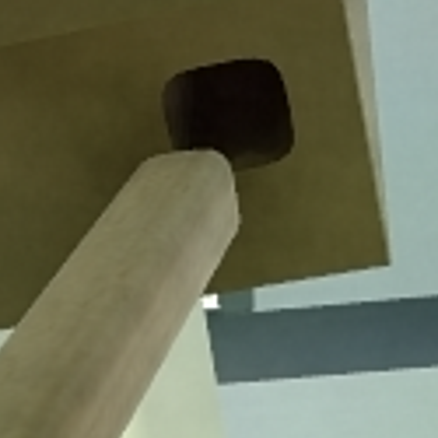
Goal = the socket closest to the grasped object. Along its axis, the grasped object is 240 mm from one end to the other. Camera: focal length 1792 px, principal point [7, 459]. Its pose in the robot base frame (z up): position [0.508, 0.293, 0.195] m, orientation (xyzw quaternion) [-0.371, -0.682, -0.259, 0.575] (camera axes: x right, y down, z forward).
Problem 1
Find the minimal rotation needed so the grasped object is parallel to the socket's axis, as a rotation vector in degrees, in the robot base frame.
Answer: [-2, -8, 15]
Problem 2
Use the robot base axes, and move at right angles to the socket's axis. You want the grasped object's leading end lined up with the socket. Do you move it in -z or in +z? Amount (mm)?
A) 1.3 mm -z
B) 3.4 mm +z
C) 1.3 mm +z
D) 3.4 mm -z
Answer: B
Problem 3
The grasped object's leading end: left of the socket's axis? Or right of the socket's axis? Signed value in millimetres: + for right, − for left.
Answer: -2.7
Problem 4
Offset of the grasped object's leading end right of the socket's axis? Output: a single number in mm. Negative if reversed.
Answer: -2.7
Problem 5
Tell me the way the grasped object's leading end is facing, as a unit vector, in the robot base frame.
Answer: [-0.87, 0.47, 0.14]
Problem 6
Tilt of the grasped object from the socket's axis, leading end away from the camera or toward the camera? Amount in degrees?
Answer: 14° away
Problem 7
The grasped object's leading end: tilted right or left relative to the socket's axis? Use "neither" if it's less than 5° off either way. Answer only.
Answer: Right
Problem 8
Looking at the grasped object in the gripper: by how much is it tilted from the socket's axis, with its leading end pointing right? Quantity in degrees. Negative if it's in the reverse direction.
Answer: 10
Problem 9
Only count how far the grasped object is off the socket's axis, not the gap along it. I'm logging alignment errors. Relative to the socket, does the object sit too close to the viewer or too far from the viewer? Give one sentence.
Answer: It sits too far from the viewer.
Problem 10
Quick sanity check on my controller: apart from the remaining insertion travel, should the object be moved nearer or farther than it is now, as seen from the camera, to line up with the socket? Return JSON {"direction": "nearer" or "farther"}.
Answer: {"direction": "nearer"}
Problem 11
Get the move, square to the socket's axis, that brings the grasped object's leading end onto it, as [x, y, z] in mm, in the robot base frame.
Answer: [-1.0, -4.3, 3.4]
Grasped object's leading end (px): [189, 196]
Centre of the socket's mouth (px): [228, 118]
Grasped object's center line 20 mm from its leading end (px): [131, 284]
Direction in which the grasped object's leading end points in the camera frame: [0.29, -0.43, 0.86]
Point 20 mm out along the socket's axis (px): [223, 262]
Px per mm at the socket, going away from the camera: 11.4
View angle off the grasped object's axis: 21°
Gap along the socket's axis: 3.6 mm
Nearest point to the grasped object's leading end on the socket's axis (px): [227, 141]
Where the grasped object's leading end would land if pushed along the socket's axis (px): [191, 172]
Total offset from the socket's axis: 5.6 mm
